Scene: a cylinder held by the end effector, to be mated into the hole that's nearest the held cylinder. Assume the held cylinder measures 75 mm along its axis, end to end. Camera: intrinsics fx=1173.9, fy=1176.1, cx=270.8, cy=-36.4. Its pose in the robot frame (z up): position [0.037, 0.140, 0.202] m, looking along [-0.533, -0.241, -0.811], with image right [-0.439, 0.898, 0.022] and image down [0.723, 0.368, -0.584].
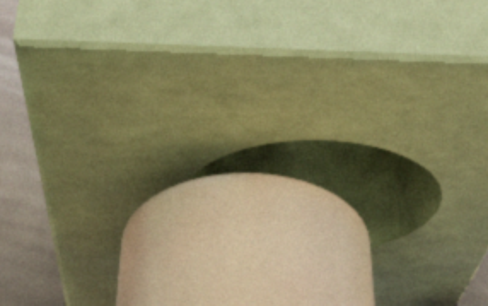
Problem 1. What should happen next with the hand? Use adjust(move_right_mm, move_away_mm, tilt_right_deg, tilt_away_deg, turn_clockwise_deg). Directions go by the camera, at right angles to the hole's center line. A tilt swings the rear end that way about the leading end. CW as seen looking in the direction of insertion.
adjust(10.3, 0.3, 0, 9, 0)
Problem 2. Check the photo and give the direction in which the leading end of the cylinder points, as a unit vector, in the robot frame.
[-0.89, -0.43, -0.15]
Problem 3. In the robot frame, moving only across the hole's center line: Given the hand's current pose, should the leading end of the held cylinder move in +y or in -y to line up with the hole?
+y
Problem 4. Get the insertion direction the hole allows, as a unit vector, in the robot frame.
[-0.90, -0.44, 0.00]
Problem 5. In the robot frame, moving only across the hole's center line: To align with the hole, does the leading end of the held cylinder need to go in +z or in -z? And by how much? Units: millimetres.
0 mm
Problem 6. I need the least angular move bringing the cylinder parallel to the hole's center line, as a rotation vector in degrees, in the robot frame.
[-4, 8, 0]
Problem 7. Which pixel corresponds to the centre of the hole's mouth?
[310, 202]
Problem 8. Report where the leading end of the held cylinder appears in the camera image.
[244, 243]
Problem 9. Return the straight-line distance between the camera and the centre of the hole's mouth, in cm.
19.1 cm
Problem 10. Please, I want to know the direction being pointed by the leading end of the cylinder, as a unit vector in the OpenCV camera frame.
[0.00, -0.71, 0.70]
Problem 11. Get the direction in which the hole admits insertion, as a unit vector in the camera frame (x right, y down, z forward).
[0.00, -0.81, 0.58]
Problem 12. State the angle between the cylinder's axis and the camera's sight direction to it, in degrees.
59°
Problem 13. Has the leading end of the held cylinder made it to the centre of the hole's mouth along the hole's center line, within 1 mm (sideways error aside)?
no
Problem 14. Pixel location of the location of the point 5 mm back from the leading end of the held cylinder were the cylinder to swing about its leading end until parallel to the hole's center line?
[244, 274]
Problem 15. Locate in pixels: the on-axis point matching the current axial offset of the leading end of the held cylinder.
[311, 244]
